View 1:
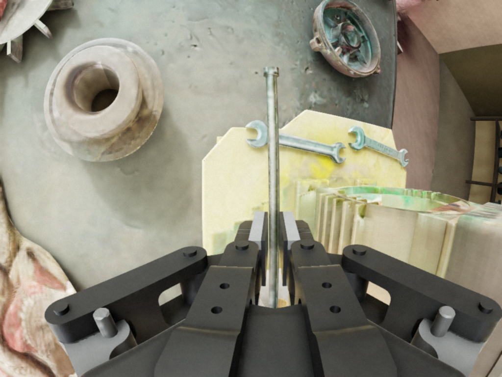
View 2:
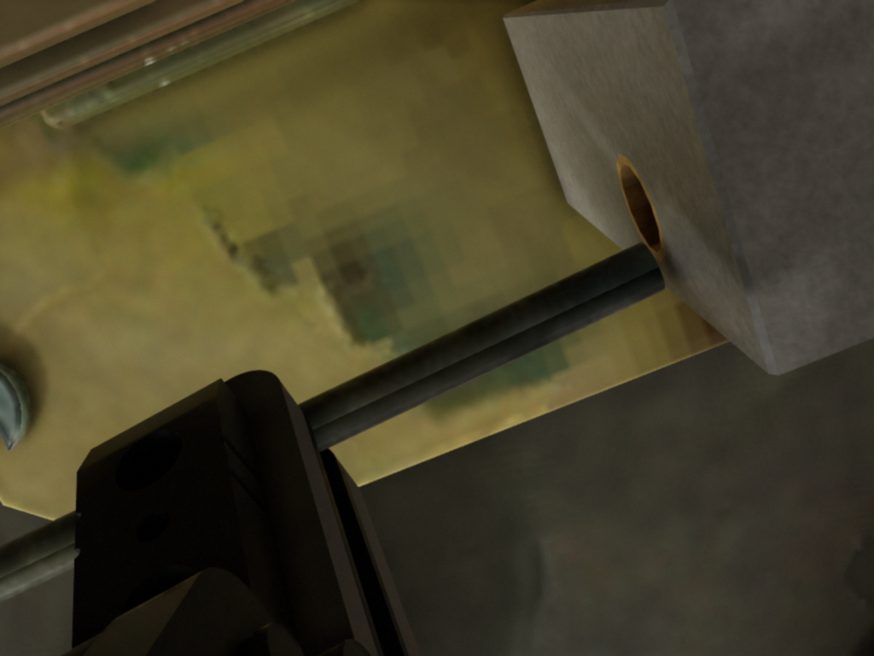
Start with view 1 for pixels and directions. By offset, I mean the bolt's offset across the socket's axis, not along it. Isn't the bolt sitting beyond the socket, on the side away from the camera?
No

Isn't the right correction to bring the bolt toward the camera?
No

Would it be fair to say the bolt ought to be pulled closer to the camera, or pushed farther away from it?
pushed

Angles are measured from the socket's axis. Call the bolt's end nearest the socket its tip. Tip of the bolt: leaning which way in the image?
Right

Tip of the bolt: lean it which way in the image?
Left

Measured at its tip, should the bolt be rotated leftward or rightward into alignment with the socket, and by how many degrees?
Leftward, 2°

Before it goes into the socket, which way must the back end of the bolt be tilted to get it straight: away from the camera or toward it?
The back end must be tilted 3° away from the camera.

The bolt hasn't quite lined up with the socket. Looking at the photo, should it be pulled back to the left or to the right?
It should be pulled back to the right.

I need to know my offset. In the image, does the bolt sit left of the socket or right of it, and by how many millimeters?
Left of it, 3 mm

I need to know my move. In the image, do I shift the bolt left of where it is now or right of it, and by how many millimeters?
Right of it, 3 mm
